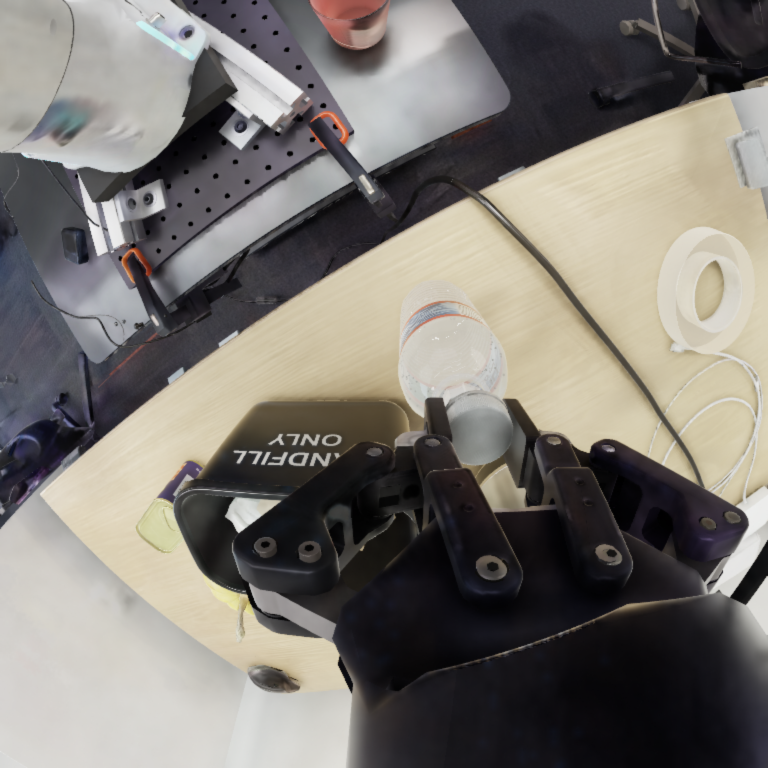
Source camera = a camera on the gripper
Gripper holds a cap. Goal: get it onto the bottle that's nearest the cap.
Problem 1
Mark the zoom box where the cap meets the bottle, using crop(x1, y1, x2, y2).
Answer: crop(380, 320, 570, 510)
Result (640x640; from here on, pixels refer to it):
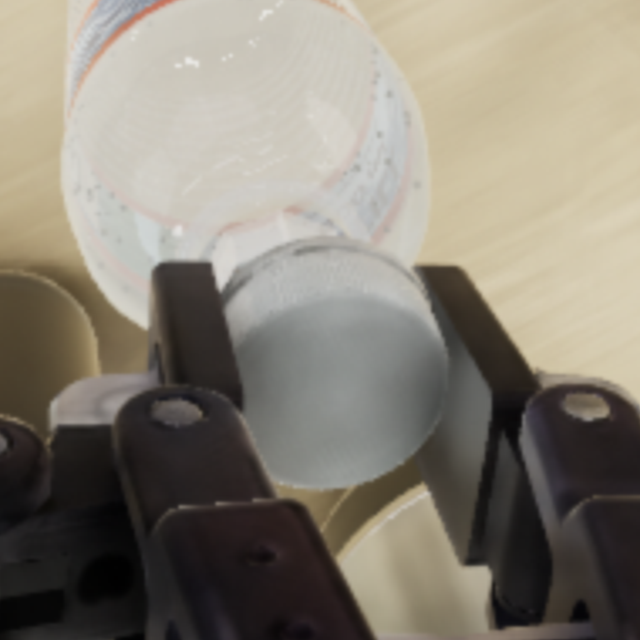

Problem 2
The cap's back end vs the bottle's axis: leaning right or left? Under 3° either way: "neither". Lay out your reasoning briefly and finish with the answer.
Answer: Leading end at (318, 342)
10 mm back along its center line: (332, 386)
If it were straight, that would be at (332, 386)
The difference has a component of 0.7 px right
At about 8.74 px/mm, that's 0.7 / 8.74 = 0.1 mm
Its back end leans asin(0.1 / 10) = 1° that way, so its leading end points left
=> neither

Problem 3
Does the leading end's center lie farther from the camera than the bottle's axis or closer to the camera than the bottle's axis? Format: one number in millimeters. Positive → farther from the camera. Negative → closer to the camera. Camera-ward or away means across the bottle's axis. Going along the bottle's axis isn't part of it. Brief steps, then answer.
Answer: Leading end at (318, 342), bottle at (284, 309)
Gap along the axis ≈ 28.1 mm
Pushed straight on, it lands at (286, 240)
Its miss has a component of 65.9 px closer to the camera
Scale that way ≈ 6.24 px/mm
Offset = 65.9 / 6.24 = 10.6 mm
=> -10.6
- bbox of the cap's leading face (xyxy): [200, 234, 433, 440]
